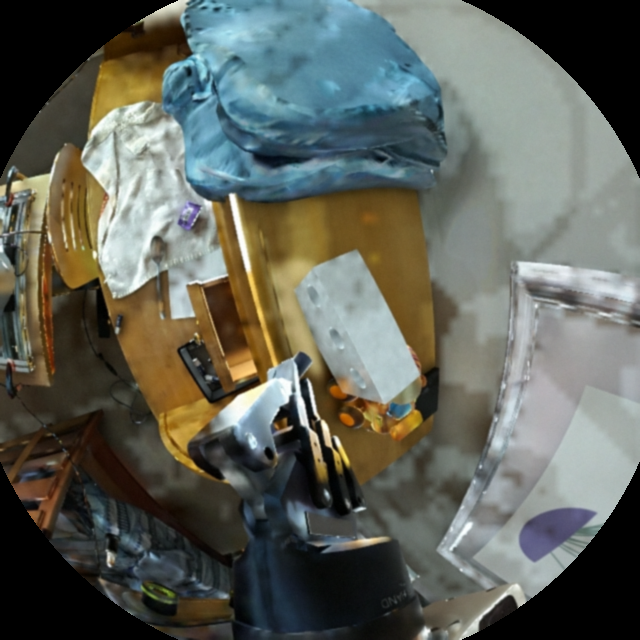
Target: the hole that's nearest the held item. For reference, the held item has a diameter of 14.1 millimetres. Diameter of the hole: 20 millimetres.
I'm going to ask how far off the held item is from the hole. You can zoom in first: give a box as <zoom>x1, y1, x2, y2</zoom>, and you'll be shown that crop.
<zoom>280, 300, 380, 400</zoom>
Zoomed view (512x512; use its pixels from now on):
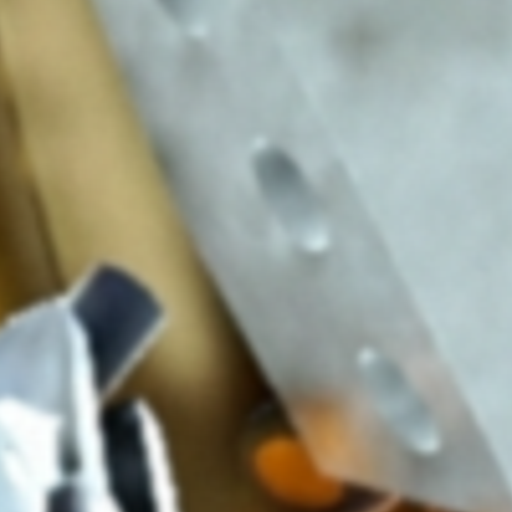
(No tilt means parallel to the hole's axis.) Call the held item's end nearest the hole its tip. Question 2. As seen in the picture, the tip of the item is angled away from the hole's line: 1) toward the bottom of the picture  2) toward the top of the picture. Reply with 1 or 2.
2
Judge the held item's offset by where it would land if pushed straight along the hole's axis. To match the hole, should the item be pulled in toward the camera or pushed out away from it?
Pulled in
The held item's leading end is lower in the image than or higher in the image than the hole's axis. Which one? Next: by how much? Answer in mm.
Lower, 0.4 mm
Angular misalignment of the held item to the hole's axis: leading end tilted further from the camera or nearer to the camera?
Further
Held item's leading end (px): (131, 291)
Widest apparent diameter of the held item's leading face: 90 px
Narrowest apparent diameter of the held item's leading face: 30 px
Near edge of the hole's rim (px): (309, 182)
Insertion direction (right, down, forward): [0.82, -0.45, 0.35]
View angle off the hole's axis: 68°
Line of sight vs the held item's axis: 71°
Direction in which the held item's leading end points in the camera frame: [0.57, -0.68, 0.47]
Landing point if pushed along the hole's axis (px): (280, 203)
